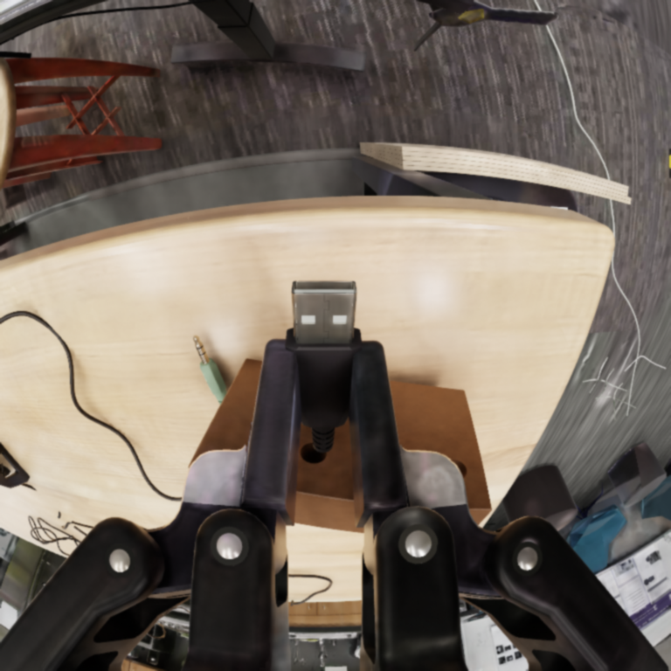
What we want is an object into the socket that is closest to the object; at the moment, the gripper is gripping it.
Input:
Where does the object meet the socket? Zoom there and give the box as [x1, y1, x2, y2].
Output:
[220, 360, 400, 540]
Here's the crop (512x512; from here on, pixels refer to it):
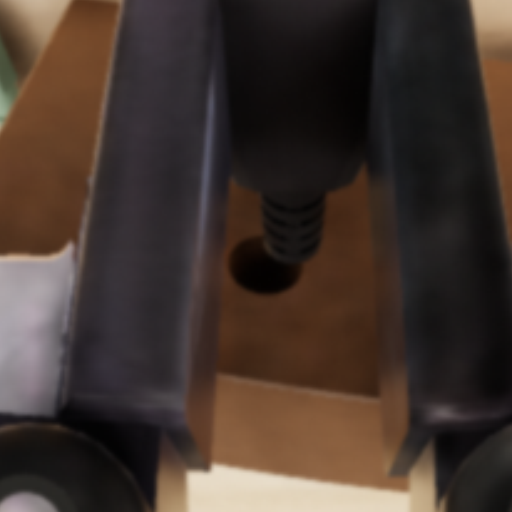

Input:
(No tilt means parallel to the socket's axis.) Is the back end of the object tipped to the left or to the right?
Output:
left

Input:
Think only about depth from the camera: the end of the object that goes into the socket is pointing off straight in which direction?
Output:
Away from the camera

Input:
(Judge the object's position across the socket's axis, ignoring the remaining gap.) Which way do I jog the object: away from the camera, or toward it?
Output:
away

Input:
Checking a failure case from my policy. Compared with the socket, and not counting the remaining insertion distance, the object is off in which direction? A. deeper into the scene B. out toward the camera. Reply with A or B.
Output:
B
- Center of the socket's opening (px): (265, 264)
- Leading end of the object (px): (292, 240)
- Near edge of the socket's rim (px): (262, 294)
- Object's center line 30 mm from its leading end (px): (293, 63)
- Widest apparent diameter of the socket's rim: 75 px
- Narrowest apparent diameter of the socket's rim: 58 px
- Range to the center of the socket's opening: 11.9 cm
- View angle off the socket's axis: 37.0 deg
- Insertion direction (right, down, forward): [-0.10, 0.84, 0.54]
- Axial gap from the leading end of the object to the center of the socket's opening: 12.6 mm
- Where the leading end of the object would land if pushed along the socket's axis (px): (285, 305)
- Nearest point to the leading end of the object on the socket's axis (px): (271, 198)
